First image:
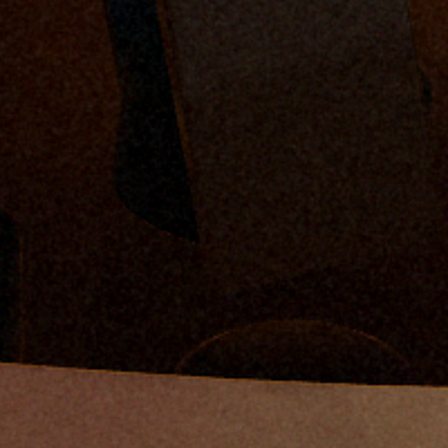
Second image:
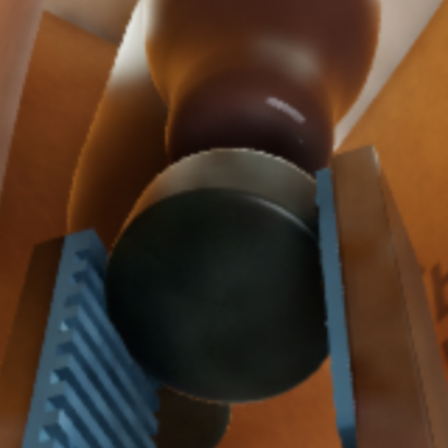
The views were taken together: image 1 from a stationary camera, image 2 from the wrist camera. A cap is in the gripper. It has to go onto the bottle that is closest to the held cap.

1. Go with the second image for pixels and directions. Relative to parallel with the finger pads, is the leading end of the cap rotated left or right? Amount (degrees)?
2° right
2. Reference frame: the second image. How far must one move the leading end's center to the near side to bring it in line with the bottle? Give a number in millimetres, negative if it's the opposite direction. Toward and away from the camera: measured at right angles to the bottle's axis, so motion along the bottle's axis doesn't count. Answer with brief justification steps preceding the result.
The second image: leading end at (238, 250), bottle at (247, 168)
The first image: leading end at (263, 200), bottle at (293, 358)
Let g be the gap along the axis, d the offset away from the second image's camera, and s the offset to the right in the second image
s ≈ -0.2 mm
In the second image it looks 11.6 mm out along the axis: 0.49 g + 0.87 d = 11.6
In the first image it looks 16.2 mm out along the axis: 0.88 g + 0.1 d - 0.46 s = 16.2
Solving: g = 17.9 mm, d = 3.2 mm
Answer: 3.2
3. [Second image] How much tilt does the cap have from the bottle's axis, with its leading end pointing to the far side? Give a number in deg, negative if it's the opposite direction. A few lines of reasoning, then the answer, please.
If it were straight, the cap would be seen about 34° from end-on
It's seen about 28° from end-on
Its back end leans 34 - 28 = 6° to the near side, so its leading end points to the far side
Answer: 6
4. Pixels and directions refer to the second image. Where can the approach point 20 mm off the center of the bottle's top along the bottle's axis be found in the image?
(241, 240)
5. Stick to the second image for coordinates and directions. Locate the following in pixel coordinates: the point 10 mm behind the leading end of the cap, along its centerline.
(227, 285)
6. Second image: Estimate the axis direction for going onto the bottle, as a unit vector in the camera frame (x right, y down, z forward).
[0.02, -0.47, 0.88]
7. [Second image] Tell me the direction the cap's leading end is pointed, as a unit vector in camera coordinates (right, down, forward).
[0.11, -0.36, 0.93]
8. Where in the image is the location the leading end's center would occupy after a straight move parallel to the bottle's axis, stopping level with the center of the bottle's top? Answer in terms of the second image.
(244, 186)
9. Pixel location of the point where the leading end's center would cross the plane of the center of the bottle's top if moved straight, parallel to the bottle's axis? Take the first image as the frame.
(263, 354)
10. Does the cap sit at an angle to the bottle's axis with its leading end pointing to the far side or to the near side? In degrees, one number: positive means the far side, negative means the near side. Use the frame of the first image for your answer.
-4
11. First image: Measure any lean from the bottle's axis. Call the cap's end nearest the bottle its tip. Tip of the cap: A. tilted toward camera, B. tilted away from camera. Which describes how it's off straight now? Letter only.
A
